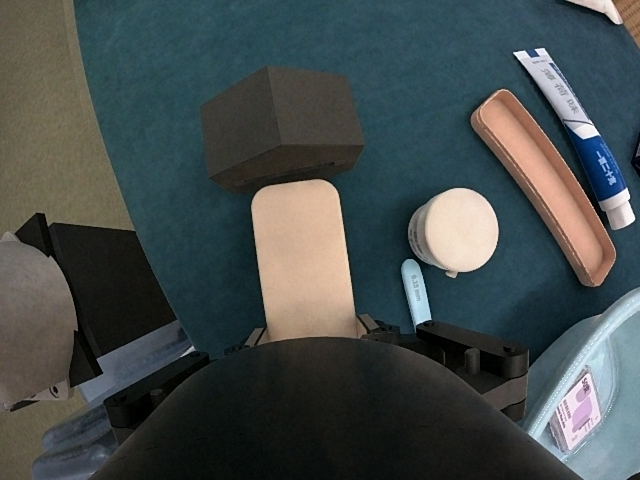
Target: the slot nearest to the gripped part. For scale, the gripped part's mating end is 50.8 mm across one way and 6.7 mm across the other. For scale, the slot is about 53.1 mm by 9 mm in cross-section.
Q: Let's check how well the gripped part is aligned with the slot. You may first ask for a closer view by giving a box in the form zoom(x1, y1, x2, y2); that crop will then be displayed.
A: zoom(170, 120, 440, 390)
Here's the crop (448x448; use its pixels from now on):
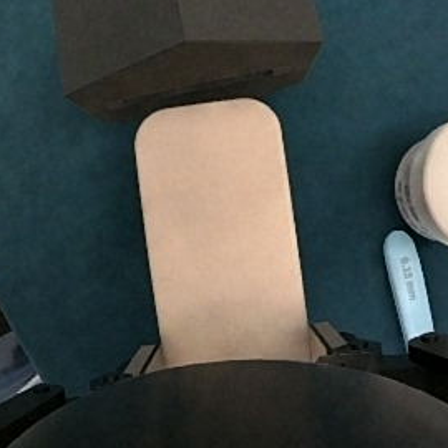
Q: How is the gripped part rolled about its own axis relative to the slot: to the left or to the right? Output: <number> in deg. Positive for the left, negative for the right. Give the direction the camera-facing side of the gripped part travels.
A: -0.2
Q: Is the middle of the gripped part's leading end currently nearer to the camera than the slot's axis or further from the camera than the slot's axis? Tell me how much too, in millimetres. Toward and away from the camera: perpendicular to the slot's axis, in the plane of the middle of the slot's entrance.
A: Hard to tell from this view: probably between 5.0 mm nearer and 5.0 mm further. I'd look again from closer, or from another side.
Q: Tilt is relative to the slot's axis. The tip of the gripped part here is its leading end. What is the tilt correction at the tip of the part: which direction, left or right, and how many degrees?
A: Left, 4.1°
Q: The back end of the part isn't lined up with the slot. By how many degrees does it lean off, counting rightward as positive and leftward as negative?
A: -4.1°
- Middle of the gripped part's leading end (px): (203, 104)
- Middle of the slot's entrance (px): (198, 86)
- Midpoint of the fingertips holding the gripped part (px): (238, 366)
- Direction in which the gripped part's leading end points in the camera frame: [-0.14, -0.99, 0.05]
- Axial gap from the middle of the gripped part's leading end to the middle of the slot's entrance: 5.9 mm
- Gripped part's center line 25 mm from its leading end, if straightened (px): (217, 174)
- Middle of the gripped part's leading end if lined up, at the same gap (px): (201, 102)
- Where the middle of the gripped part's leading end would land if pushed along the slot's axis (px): (200, 88)
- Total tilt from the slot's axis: 4.3 degrees
